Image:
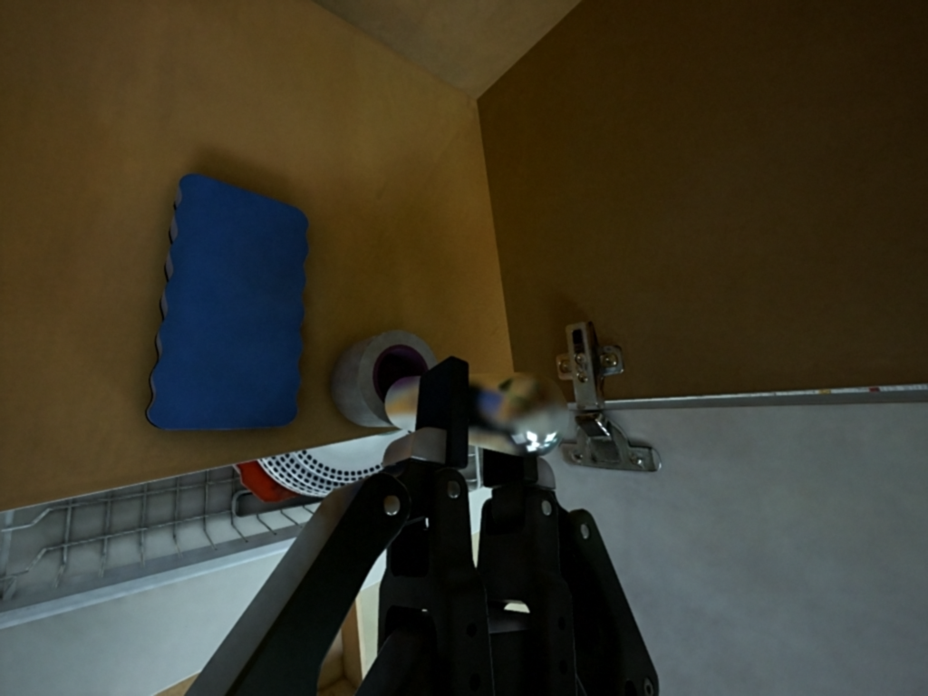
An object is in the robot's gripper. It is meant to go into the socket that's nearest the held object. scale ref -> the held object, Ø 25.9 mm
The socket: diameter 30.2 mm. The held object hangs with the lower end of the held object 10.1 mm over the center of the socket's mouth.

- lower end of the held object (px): (408, 402)
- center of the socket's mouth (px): (402, 377)
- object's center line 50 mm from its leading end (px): (466, 408)
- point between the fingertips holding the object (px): (476, 380)
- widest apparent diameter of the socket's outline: 57 px
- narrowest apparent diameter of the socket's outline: 49 px
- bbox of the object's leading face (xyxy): [384, 376, 430, 429]
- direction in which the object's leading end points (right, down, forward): [-0.57, 0.08, 0.82]
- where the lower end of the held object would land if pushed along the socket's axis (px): (397, 403)

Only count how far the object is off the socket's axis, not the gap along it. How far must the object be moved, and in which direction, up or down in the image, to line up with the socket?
13.3 mm up

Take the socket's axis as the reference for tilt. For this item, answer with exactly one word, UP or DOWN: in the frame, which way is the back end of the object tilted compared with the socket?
DOWN

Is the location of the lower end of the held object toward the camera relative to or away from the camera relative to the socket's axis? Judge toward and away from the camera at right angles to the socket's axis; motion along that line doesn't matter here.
toward

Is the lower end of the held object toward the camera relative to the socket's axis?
yes

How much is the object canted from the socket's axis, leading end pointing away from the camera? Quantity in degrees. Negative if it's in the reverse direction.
8

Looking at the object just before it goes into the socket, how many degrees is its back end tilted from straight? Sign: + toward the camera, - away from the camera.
+8°
